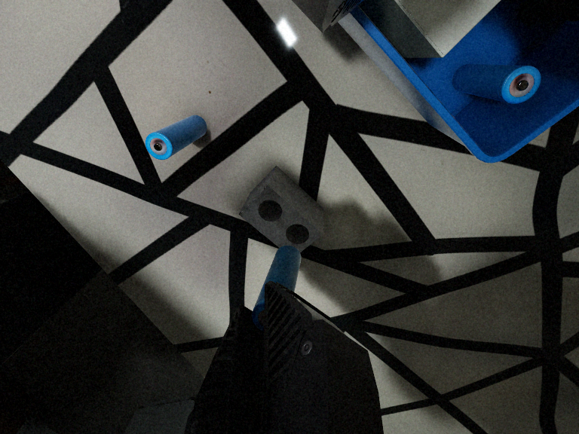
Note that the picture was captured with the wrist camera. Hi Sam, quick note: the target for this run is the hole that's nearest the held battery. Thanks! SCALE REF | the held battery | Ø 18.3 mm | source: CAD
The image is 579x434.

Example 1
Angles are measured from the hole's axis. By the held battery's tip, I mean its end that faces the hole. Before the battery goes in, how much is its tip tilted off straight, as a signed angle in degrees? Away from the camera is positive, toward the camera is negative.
+9.3°
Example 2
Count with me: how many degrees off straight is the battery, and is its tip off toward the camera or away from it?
9.3 degrees, away from the camera.
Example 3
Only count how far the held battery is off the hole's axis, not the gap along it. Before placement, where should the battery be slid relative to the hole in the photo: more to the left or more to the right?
It should be slid more to the right.
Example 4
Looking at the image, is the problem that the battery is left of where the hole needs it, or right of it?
It's left of it.
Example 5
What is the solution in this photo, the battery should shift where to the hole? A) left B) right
B
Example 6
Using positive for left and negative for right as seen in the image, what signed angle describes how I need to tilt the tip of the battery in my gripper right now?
3.3°
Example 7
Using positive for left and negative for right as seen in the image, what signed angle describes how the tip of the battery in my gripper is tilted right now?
-3.3°
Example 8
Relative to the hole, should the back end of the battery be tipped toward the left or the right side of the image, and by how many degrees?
Toward the right side, 3.3 degrees
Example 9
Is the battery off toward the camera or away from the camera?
toward the camera
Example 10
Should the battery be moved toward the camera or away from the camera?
away from the camera
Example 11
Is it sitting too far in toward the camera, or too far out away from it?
Too far in toward the camera
